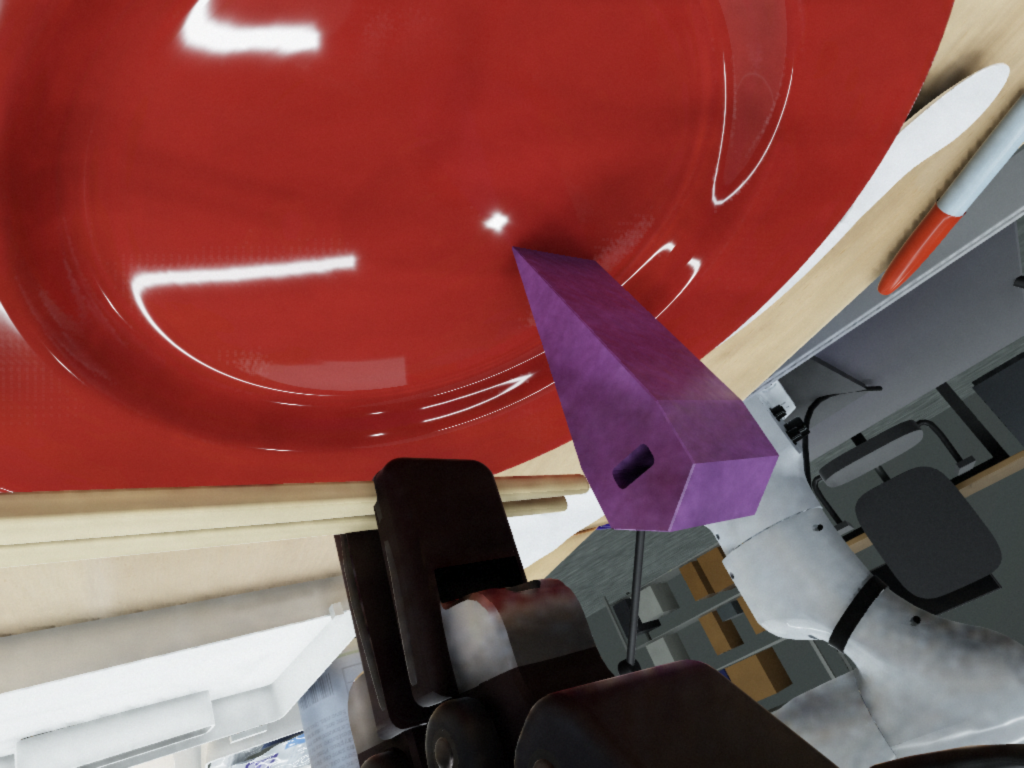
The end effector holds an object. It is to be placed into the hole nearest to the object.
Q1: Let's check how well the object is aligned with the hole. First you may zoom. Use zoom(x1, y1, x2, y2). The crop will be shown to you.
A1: zoom(470, 380, 680, 590)
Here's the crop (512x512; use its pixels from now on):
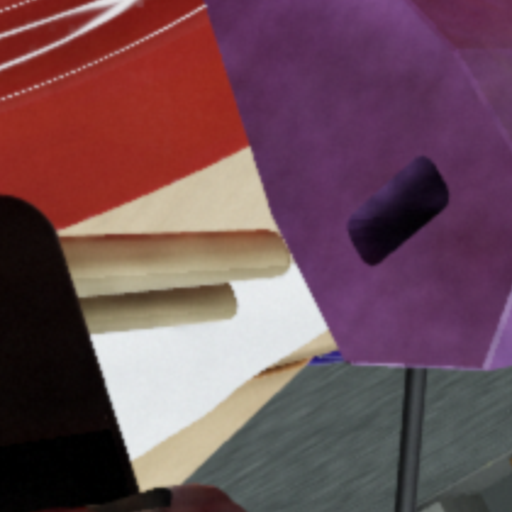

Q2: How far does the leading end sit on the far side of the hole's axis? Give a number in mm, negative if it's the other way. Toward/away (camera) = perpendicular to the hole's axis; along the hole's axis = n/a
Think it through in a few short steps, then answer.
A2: Leading end at (249, 275), hole at (396, 211)
Gap along the axis ≈ 18.7 mm
Pushed straight in, it lands at (385, 259)
Its miss has a component of 17.8 px away from the camera
Scale that way ≈ 7.88 px/mm
Offset = 17.8 / 7.88 = 2.3 mm
Answer: +2.3

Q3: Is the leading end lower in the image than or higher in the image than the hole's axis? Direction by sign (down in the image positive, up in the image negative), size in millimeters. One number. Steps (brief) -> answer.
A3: Leading end at (249, 275), hole at (396, 211)
Gap along the axis ≈ 18.7 mm
Pushed straight in, it lands at (385, 259)
Its miss has a component of 46.1 px down in the image
Scale that way ≈ 10.37 px/mm
Offset = 46.1 / 10.37 = 4.4 mm
Answer: +4.4
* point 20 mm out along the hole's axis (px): (250, 225)
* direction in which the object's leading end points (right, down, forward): [0.75, 0.06, 0.65]
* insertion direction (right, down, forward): [0.77, 0.02, 0.64]
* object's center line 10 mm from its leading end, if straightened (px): (167, 286)
